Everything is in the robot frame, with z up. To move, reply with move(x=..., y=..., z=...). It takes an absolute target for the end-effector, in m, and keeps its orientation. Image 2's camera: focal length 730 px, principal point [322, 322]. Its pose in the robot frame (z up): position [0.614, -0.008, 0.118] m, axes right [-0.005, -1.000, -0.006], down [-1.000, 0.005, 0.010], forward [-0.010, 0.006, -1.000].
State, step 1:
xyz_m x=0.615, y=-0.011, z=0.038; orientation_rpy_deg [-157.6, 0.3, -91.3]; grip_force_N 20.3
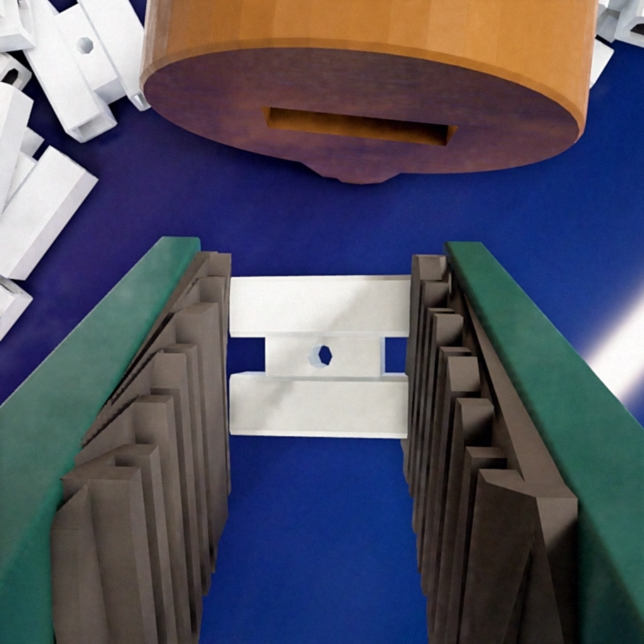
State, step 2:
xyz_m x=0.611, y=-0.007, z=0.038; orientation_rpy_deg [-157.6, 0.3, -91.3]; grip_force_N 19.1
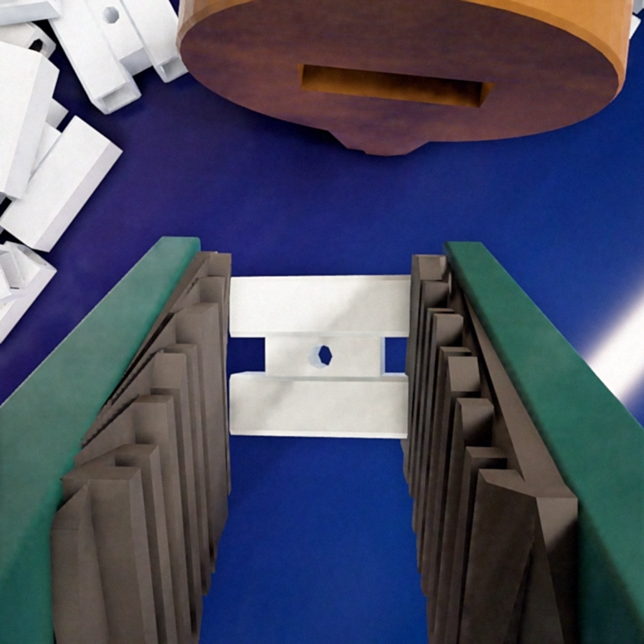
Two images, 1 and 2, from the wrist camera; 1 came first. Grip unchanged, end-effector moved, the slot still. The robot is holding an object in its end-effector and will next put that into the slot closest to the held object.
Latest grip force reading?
19.1 N
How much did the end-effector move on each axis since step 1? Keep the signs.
x=-0.004, y=0.004, z=0.000
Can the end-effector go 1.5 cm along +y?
move(x=0.611, y=0.008, z=0.038)
